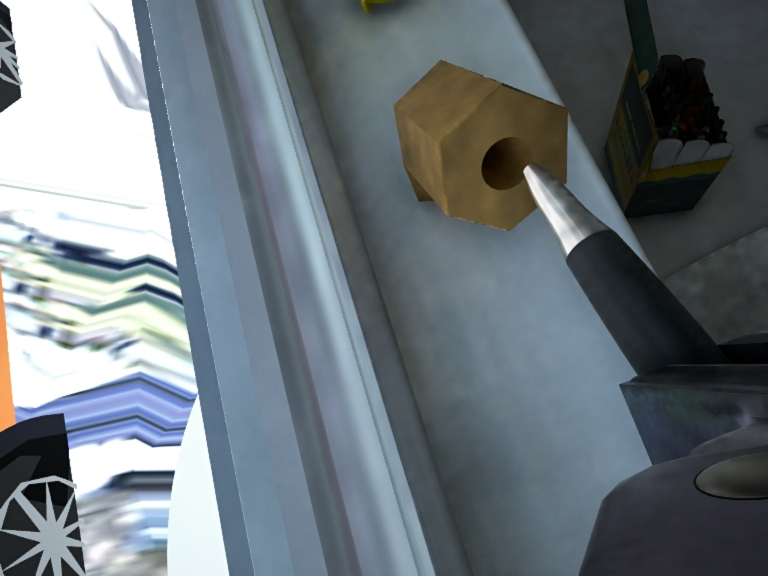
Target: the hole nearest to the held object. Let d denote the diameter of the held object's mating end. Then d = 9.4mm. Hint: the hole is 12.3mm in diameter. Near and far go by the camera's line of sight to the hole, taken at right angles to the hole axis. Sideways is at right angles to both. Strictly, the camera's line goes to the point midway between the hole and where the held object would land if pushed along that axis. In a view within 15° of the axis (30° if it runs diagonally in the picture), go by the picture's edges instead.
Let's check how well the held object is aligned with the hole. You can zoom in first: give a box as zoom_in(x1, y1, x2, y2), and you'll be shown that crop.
zoom_in(420, 90, 650, 320)
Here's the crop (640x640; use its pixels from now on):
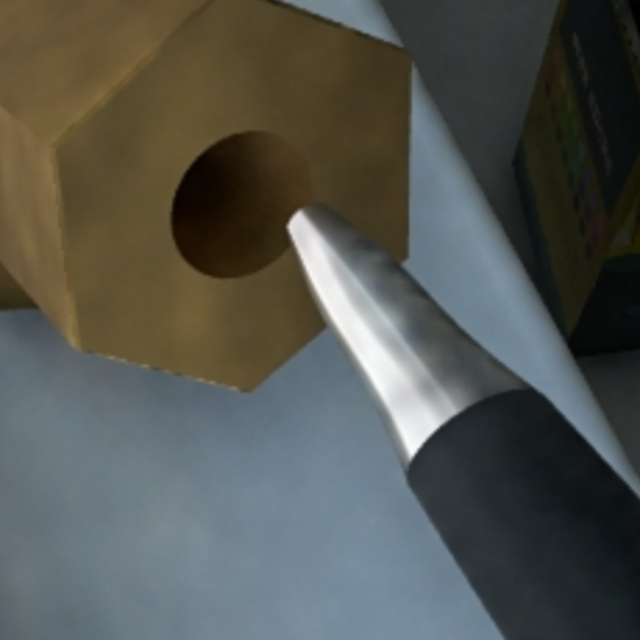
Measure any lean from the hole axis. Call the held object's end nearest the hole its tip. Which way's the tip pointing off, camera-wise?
Toward the camera.
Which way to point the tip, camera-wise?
Away from the camera.
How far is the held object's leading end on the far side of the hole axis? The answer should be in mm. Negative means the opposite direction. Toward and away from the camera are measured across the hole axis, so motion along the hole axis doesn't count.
-0.9
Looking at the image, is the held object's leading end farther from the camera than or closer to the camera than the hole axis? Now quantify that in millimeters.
0.9 mm closer
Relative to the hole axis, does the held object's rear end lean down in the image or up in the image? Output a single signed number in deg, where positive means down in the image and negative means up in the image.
+14
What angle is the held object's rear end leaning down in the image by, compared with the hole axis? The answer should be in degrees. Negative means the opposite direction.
+14
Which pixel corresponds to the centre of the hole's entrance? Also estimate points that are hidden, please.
(241, 206)
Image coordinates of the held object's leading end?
(306, 219)
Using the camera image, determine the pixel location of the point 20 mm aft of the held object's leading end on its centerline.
(447, 405)
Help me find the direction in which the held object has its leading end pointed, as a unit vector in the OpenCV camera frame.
[-0.31, -0.76, 0.57]
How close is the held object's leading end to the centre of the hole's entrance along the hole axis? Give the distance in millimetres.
10.3 mm
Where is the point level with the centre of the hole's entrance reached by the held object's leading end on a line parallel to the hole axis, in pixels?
(247, 181)
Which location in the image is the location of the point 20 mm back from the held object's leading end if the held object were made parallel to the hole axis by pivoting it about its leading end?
(454, 316)
